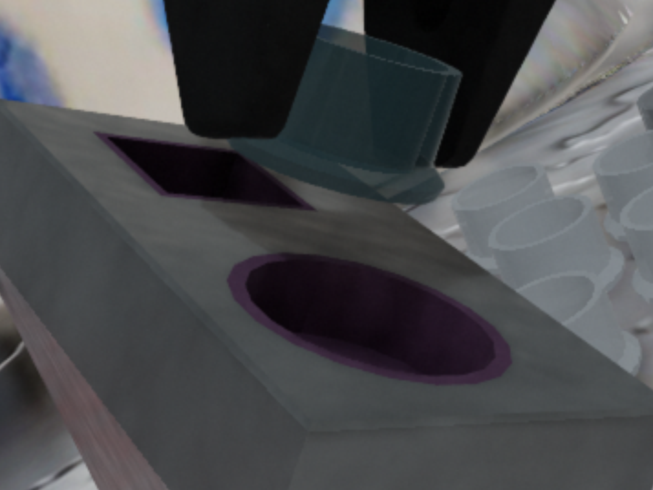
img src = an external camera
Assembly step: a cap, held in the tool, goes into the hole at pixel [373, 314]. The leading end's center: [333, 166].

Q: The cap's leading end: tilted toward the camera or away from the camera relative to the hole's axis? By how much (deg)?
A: Toward, 2.7°
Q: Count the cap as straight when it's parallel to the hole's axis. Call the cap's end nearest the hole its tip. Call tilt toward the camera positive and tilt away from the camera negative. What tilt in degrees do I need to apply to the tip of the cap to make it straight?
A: -2.7°
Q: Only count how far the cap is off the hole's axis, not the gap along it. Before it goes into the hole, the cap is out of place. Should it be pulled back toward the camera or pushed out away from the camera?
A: Pulled back
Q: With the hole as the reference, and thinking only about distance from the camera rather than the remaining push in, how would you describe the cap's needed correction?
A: Closer to the camera
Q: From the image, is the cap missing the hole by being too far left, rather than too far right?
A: Yes
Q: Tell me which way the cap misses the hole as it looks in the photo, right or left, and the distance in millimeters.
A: Left, 8 millimeters
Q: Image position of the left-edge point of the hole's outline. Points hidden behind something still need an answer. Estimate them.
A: [246, 275]
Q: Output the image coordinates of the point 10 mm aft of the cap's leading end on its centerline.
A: [363, 74]
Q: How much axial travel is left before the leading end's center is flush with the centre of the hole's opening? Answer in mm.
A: 9 mm
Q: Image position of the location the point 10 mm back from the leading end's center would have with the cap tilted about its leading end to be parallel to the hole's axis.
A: [365, 75]
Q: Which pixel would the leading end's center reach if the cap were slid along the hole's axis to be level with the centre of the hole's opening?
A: [306, 246]
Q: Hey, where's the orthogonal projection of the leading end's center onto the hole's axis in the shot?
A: [403, 226]
